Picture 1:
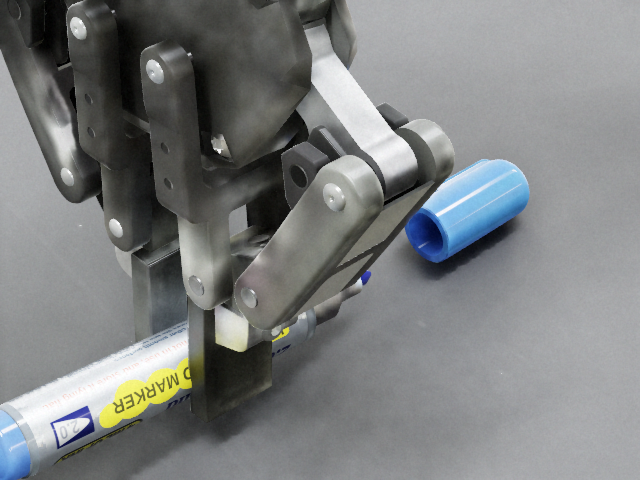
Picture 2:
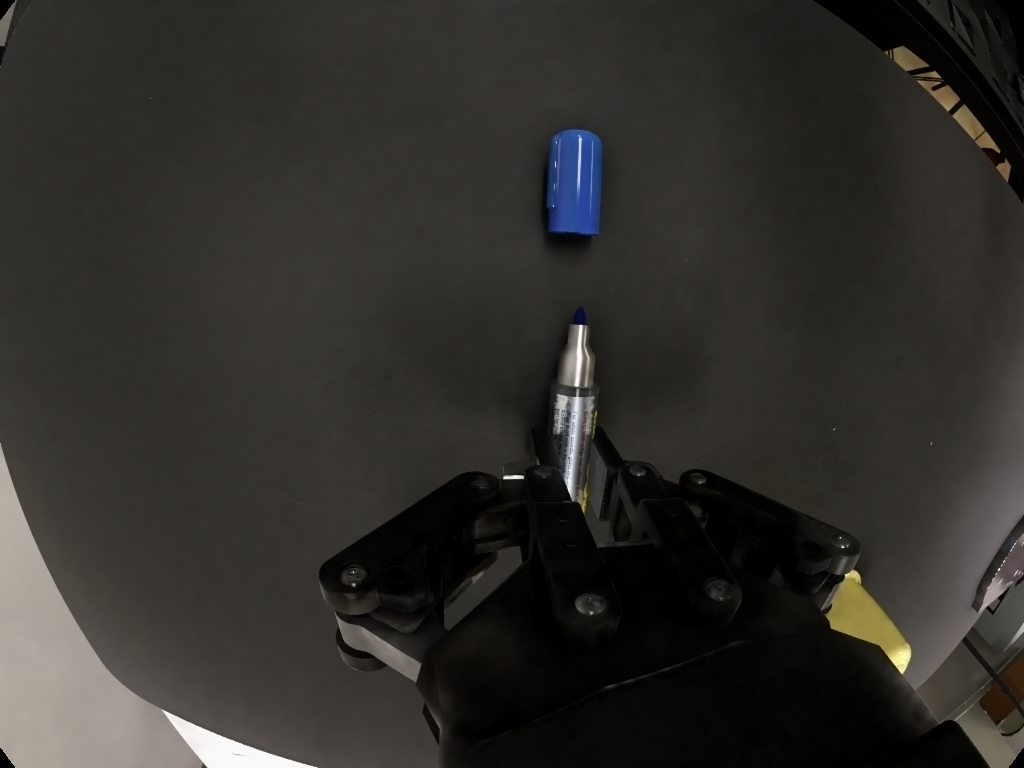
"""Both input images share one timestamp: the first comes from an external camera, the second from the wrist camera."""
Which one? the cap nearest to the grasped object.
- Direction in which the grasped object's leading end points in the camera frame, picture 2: [0.05, -0.97, -0.23]
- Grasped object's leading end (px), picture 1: (370, 273)
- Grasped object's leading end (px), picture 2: (580, 306)
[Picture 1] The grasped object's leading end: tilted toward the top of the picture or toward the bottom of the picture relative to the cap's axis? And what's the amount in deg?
Down, 5 degrees
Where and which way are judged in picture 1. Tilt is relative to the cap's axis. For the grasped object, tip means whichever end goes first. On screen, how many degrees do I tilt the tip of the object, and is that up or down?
5°, up
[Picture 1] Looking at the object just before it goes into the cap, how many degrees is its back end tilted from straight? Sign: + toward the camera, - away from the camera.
+4°
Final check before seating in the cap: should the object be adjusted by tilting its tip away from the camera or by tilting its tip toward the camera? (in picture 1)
It should be adjusted by tilting its tip 4° toward the camera.
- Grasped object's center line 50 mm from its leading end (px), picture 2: (569, 440)
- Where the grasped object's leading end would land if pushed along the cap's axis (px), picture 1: (435, 233)
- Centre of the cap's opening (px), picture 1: (425, 234)
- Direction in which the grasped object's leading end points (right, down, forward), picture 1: [0.74, -0.33, 0.59]
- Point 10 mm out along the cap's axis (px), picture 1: (400, 249)
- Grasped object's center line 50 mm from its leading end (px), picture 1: (226, 340)
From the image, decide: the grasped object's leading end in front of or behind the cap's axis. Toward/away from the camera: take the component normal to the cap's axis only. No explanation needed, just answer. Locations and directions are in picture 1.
In front
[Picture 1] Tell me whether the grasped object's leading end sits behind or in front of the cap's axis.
In front
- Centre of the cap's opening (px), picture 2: (573, 233)
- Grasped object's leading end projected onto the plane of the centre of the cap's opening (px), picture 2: (585, 234)
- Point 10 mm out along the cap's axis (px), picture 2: (571, 261)
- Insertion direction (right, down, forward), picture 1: [0.73, -0.42, 0.54]
